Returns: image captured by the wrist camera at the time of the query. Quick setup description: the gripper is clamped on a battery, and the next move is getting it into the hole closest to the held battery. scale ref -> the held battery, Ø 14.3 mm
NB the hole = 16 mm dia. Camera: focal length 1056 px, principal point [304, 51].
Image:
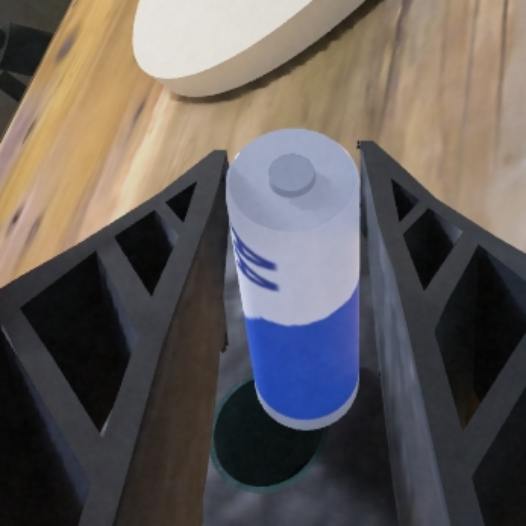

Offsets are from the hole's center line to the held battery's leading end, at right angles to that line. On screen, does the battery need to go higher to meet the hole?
No

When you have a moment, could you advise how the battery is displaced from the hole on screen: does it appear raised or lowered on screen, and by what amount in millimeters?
Raised, 5 mm

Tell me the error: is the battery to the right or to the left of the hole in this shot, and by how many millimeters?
To the right, 6 millimeters
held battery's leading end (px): [307, 382]
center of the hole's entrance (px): [268, 428]
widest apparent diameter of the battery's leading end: 103 px
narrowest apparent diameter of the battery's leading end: 97 px
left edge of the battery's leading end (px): [255, 383]
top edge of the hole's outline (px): [269, 374]
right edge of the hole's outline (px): [323, 421]
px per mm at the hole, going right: 6.9
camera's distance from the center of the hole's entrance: 15.6 cm
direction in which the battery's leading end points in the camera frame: [0.04, 0.67, 0.74]
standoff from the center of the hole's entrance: 2 mm
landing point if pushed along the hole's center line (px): [311, 389]
